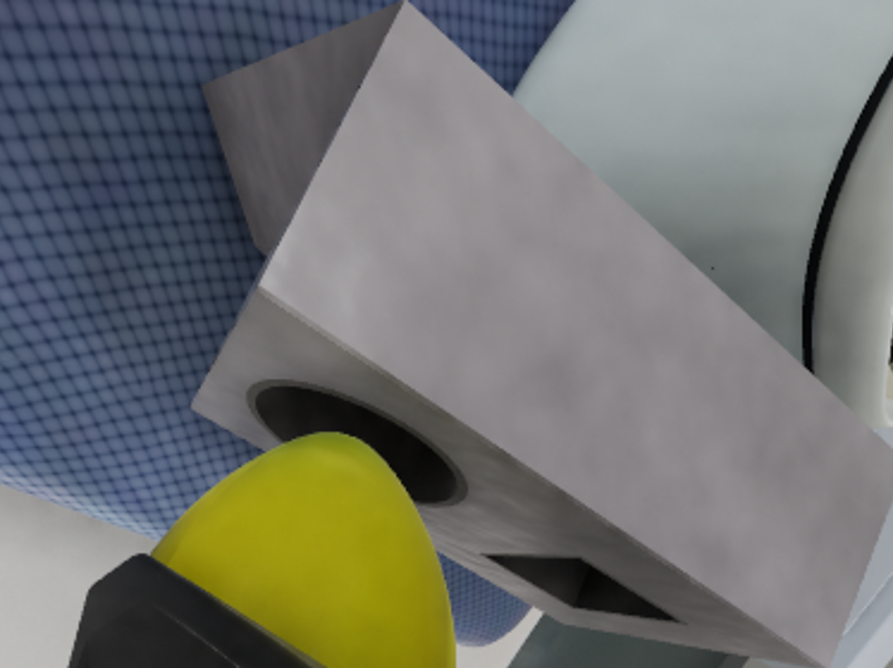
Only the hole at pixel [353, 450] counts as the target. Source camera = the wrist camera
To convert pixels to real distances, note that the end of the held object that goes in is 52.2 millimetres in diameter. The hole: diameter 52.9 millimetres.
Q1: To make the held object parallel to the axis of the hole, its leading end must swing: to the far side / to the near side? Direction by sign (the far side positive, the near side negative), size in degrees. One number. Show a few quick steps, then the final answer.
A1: If it were straight, the held object would be seen about 71° from end-on
It's seen about 62° from end-on
Its tail end leans 71 - 62 = 9° to the near side, so its leading end points to the far side
So: -9
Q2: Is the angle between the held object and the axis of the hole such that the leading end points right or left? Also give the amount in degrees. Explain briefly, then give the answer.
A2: Leading end at [344, 441]
30 mm back along its center line: [300, 594]
If it were straight, that would be at [272, 588]
The difference has a component of 27.5 px right
At about 5.72 px/mm, that's 27.5 / 5.72 = 4.8 mm
Its tail end leans asin(4.8 / 30) = 9° that way, so its leading end points left
So: 9° left
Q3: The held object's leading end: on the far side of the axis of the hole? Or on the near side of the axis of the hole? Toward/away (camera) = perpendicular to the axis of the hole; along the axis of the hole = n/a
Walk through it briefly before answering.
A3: Leading end at [344, 441], hole at [353, 450]
Gap along the axis ≈ 10.3 mm
Pushed straight in, it lands at [367, 393]
Its miss has a component of 56.9 px to the near side
Scale that way ≈ 1.72 px/mm
Offset = 56.9 / 1.72 = 33.1 mm
So: Near side
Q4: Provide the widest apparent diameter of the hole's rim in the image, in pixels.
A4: 221
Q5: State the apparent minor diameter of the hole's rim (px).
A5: 73
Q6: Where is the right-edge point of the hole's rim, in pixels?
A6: [451, 498]
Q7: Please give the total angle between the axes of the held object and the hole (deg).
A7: 13
